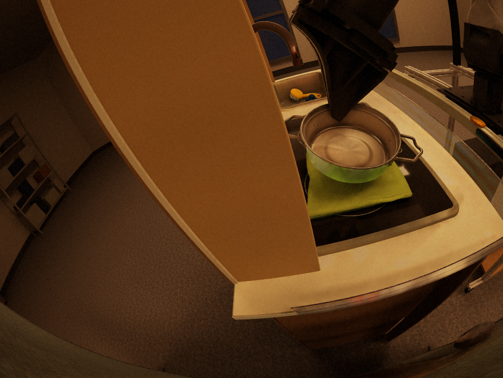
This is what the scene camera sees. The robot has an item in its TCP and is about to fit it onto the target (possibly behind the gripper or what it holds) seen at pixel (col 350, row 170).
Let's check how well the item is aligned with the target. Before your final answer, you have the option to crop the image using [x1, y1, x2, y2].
[260, 70, 470, 280]
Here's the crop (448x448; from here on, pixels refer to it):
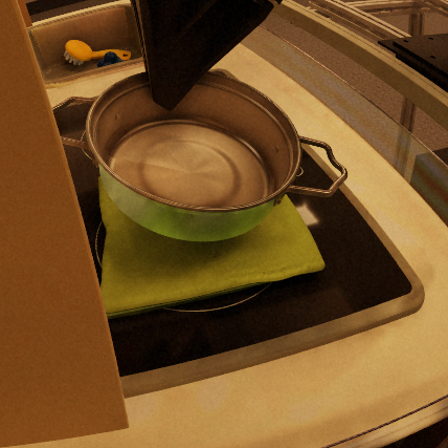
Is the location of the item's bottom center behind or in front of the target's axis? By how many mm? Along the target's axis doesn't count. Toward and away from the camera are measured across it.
Behind, 1.4 mm
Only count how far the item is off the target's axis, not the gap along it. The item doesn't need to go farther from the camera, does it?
No, it doesn't.
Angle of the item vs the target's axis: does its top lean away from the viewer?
No
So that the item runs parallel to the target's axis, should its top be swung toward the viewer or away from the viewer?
Away
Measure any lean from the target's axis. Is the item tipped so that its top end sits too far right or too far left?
right
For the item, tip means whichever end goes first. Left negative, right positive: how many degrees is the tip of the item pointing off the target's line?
-10°
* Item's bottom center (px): (189, 174)
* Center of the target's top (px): (193, 214)
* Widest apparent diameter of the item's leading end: 169 px
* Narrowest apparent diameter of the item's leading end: 119 px
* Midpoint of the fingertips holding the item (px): (159, 103)
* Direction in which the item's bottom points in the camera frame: [0.21, 0.60, 0.77]
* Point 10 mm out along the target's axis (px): (192, 198)
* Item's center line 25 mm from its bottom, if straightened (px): (184, 129)
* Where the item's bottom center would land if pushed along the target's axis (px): (192, 212)
